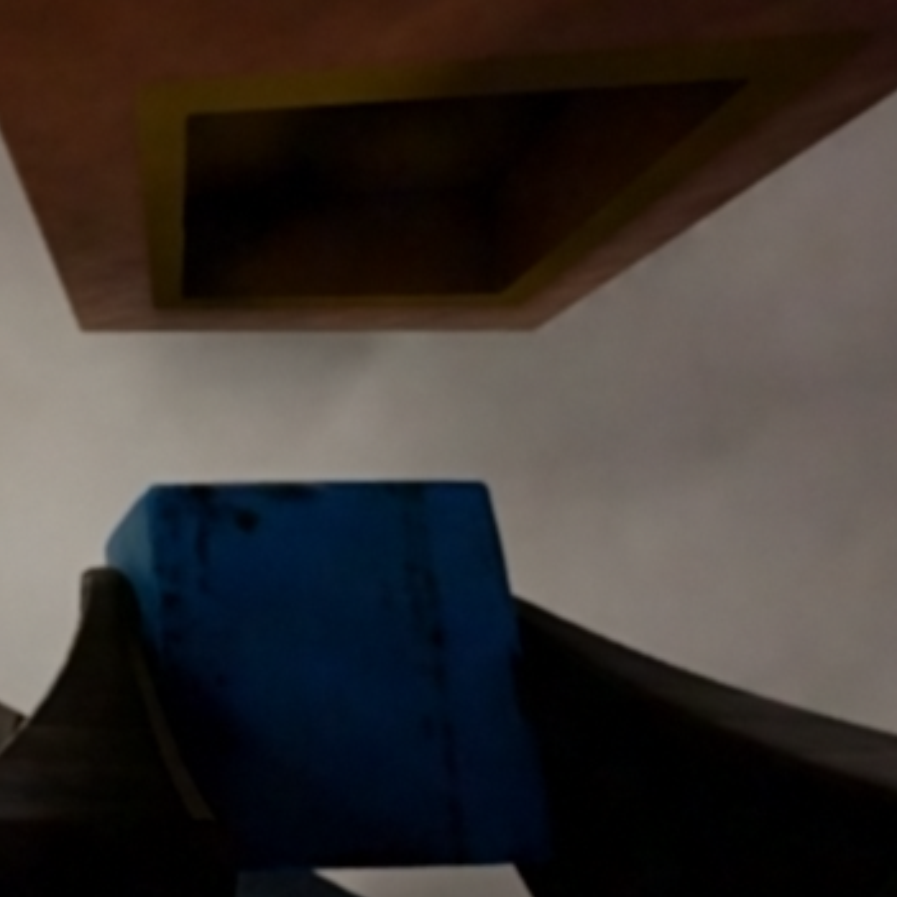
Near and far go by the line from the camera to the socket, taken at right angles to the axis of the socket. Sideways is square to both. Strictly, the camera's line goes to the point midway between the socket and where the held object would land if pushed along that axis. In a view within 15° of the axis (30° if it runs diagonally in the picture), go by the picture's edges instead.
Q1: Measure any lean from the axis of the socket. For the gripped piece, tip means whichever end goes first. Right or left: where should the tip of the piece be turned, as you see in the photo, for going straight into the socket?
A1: right
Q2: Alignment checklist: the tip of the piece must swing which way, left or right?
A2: right
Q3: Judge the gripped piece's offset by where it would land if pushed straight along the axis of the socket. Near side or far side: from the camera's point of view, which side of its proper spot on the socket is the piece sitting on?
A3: Far side
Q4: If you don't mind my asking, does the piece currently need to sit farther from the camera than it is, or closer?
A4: closer
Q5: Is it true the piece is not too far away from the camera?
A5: No
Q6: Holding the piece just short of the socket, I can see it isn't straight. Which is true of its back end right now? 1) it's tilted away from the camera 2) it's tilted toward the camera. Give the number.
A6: 2
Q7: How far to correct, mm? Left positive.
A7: -15.9 mm
